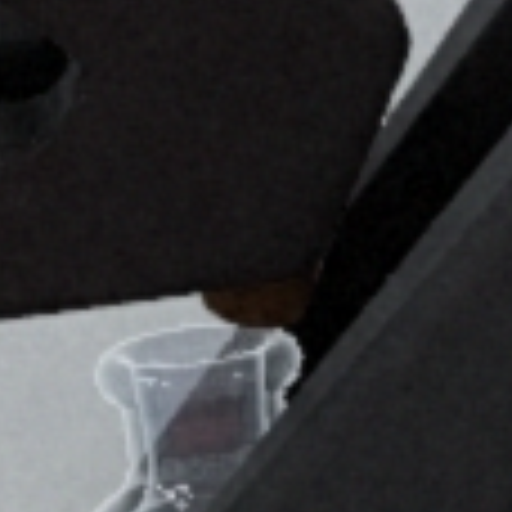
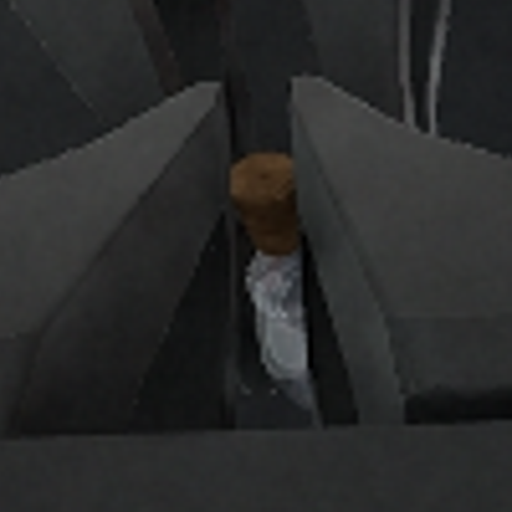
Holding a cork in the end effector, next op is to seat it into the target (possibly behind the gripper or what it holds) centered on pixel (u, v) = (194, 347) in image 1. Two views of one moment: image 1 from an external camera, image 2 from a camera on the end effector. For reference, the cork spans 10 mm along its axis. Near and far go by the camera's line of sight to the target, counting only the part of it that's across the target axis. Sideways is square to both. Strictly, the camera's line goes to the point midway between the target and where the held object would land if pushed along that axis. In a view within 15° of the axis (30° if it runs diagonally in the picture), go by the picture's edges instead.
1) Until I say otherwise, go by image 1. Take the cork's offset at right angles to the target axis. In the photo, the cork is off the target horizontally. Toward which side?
The right side

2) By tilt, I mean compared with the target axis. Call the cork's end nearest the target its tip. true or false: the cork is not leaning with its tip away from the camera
false

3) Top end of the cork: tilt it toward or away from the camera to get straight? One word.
away

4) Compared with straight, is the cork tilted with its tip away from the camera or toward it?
It's tilted with its tip away from the camera.

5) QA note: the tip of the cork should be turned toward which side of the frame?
Right

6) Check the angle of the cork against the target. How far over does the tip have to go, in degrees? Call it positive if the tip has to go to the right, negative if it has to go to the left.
+13°

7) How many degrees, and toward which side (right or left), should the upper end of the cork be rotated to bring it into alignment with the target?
13° to the left
